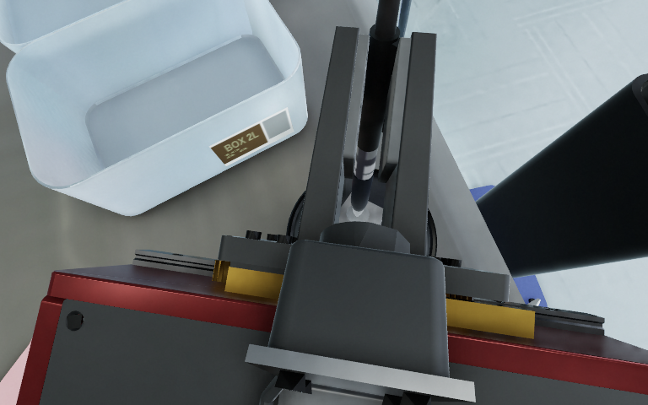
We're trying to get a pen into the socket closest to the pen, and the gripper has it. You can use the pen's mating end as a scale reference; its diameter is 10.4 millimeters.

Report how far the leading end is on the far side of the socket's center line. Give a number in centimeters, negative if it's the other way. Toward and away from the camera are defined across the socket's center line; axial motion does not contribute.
-0.60
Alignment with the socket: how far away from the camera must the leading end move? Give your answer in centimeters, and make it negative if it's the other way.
0.60
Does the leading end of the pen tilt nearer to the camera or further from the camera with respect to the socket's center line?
further
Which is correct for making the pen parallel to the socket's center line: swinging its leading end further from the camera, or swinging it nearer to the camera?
nearer
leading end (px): (357, 215)
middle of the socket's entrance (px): (357, 213)
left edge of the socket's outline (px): (346, 212)
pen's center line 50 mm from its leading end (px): (363, 174)
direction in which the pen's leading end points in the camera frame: [0.03, 0.46, 0.89]
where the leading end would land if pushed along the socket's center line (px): (356, 221)
